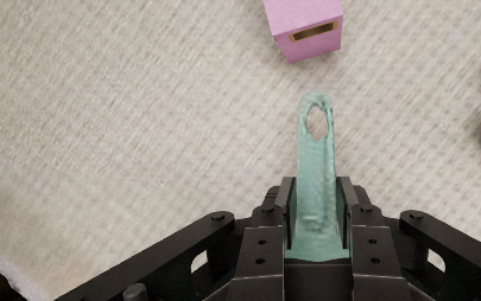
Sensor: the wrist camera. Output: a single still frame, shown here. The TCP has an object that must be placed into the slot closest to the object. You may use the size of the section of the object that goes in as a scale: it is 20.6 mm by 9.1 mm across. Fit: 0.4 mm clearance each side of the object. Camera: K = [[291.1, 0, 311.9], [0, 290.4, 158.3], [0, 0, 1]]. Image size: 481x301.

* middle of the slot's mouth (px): [313, 31]
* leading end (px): [315, 92]
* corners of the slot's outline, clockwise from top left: [292, 34], [333, 22], [333, 29], [295, 40]
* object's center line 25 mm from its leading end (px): [316, 138]
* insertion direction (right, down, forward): [-0.26, -0.97, -0.04]
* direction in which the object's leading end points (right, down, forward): [-0.01, -1.00, -0.04]
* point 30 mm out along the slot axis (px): [327, 86]
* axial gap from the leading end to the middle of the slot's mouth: 31 mm
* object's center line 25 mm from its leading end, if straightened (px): [327, 136]
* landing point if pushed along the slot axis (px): [301, 36]

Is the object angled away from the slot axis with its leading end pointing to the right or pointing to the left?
right
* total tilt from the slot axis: 14 degrees
